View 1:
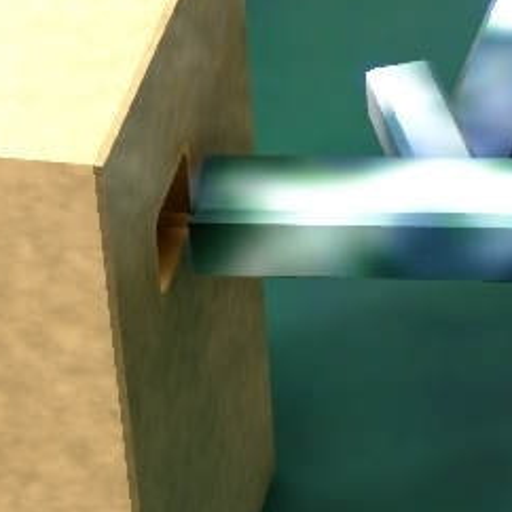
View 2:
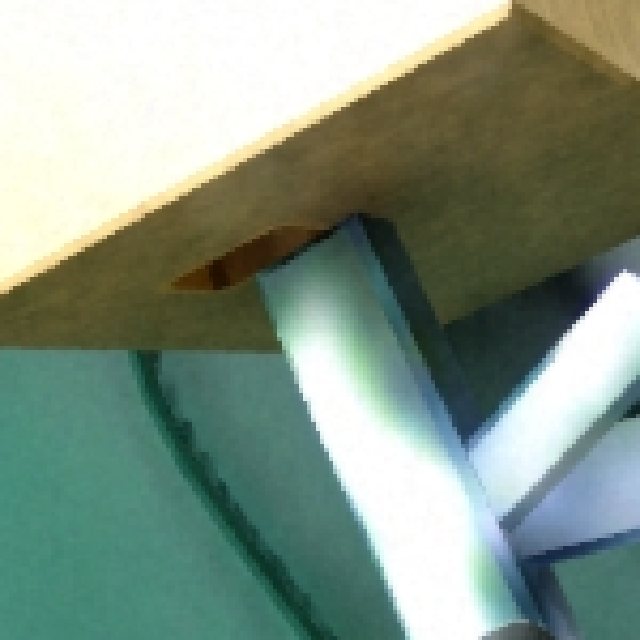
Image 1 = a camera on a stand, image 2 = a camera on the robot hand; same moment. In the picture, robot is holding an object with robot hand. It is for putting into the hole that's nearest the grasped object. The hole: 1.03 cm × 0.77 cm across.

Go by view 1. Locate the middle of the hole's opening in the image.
(174, 222)
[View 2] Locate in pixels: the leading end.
(321, 244)
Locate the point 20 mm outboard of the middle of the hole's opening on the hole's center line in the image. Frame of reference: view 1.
(418, 245)
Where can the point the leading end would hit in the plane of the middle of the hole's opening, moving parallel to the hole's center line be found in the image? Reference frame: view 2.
(318, 236)
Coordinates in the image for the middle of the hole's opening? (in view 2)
(250, 259)
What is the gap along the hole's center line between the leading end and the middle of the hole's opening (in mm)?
0.7
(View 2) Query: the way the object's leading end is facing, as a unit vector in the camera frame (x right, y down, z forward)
[-0.34, -0.91, 0.25]
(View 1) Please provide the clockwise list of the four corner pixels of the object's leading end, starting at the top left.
(203, 148), (211, 214), (189, 281), (181, 214)
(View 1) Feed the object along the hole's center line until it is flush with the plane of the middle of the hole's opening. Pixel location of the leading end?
(188, 213)
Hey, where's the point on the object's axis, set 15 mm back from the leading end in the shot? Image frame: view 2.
(398, 445)
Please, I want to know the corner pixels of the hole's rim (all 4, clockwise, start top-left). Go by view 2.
(161, 286), (282, 224), (336, 233), (221, 291)
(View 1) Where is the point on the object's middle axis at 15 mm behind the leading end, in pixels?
(375, 223)
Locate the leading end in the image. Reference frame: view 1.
(196, 214)
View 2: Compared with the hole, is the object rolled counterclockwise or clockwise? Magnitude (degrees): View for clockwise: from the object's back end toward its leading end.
1 deg counterclockwise
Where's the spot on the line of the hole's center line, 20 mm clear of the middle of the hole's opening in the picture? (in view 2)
(347, 534)
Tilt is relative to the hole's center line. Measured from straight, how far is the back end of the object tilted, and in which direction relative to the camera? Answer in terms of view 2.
2°, toward the camera
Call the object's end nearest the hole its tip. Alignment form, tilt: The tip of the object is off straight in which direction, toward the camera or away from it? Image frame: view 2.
The tip is off straight by 2° away from the camera.
